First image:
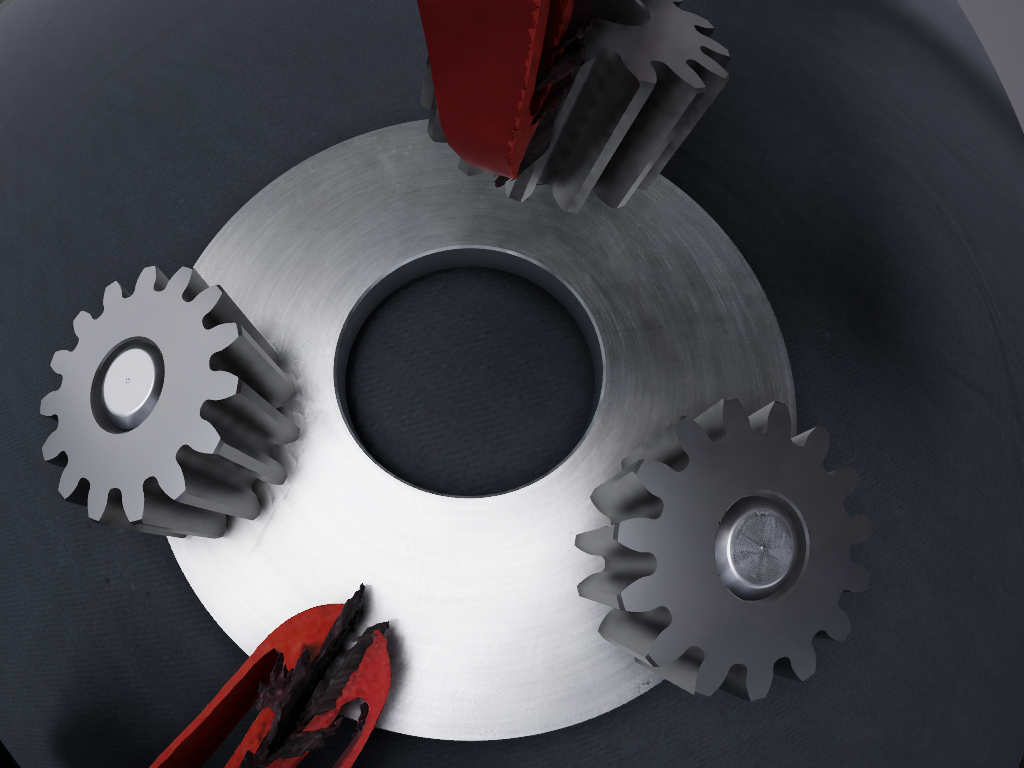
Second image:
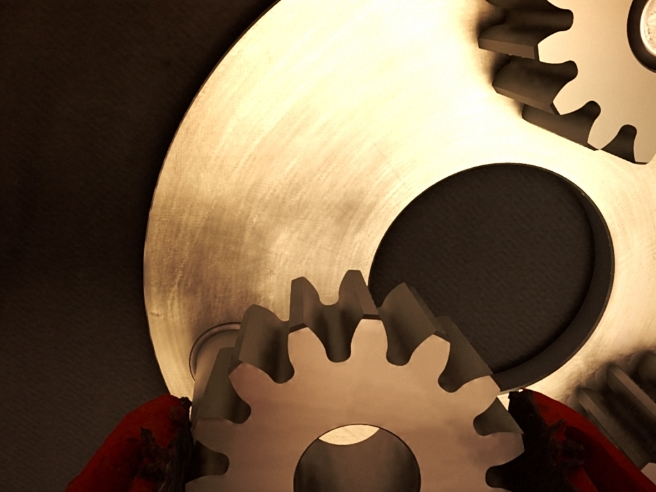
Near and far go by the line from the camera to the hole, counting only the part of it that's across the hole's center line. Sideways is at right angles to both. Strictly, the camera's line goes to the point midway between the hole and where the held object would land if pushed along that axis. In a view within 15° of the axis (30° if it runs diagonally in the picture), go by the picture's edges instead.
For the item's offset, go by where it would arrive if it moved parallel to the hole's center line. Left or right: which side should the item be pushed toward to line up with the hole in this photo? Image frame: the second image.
right

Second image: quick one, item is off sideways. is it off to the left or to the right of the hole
to the left

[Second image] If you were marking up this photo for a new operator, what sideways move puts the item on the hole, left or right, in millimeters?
Right, 32.7 mm

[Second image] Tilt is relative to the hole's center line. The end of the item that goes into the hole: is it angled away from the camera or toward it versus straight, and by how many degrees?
Away from the camera, 11°

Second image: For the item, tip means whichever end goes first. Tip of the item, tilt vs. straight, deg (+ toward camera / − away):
-11°
